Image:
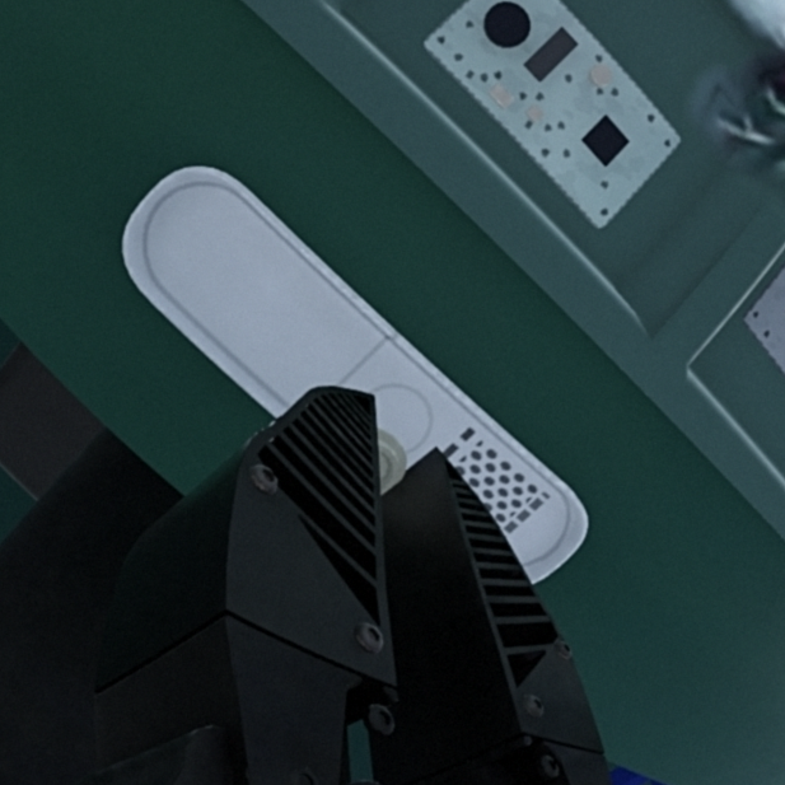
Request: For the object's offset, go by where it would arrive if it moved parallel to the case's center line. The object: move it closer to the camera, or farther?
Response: Farther

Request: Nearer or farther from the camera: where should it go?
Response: farther

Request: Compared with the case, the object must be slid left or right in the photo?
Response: Right

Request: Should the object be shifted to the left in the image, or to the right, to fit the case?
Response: It should be shifted to the right.

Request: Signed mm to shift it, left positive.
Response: -3.3 mm

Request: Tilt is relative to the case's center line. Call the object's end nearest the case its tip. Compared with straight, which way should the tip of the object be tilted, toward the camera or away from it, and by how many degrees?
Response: Away from the camera, 13°

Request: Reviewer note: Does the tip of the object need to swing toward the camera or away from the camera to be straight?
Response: The tip needs to swing 13° away from the camera.
